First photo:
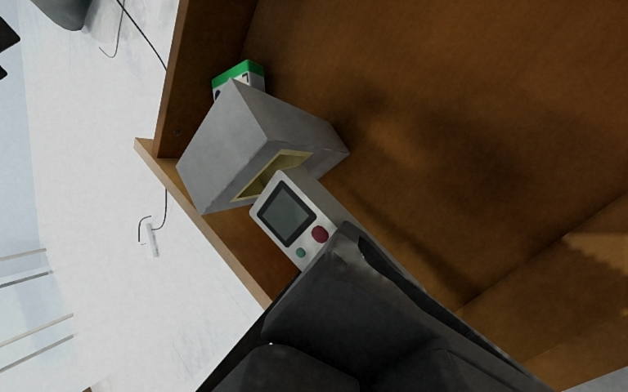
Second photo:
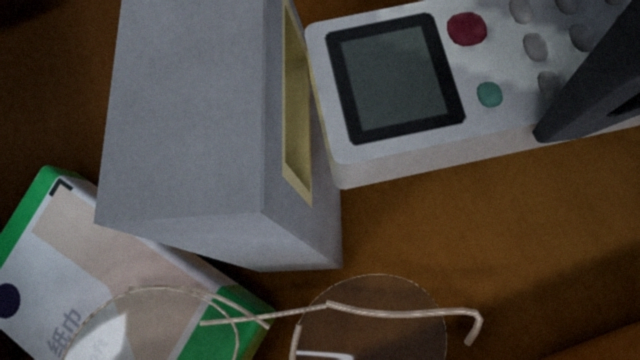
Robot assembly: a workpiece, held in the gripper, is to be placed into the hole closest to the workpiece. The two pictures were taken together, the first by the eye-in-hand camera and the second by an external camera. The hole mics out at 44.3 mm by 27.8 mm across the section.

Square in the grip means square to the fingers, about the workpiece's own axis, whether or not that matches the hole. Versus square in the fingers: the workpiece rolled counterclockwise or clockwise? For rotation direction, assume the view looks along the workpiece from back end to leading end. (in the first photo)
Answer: Counterclockwise
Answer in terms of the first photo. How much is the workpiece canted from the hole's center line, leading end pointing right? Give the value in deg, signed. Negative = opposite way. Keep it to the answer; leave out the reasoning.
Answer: -13
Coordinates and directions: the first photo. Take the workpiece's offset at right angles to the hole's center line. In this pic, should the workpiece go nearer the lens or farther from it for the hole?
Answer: Nearer
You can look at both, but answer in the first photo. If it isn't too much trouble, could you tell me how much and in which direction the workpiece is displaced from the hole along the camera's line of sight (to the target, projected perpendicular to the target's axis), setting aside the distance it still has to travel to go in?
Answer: 2.2 mm away from the camera
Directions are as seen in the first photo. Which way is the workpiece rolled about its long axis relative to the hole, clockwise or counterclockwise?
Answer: Counterclockwise
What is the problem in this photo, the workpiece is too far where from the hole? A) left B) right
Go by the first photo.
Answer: A
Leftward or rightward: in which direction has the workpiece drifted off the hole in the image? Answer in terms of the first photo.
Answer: Leftward
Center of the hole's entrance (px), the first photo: [272, 177]
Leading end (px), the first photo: [273, 187]
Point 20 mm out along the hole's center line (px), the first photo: [287, 203]
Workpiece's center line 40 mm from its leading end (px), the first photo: [317, 233]
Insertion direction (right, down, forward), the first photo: [-0.52, -0.84, 0.16]
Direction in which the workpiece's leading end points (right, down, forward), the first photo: [-0.70, -0.71, 0.12]
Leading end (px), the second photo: [319, 112]
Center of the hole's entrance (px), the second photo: [298, 103]
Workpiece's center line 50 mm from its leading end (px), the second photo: [496, 75]
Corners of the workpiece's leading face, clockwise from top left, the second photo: [302, 26], [334, 165], [335, 190], [308, 71]
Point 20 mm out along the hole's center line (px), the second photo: [369, 95]
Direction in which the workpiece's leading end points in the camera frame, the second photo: [-0.98, 0.21, -0.01]
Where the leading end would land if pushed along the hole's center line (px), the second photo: [298, 114]
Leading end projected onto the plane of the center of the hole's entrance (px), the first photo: [269, 180]
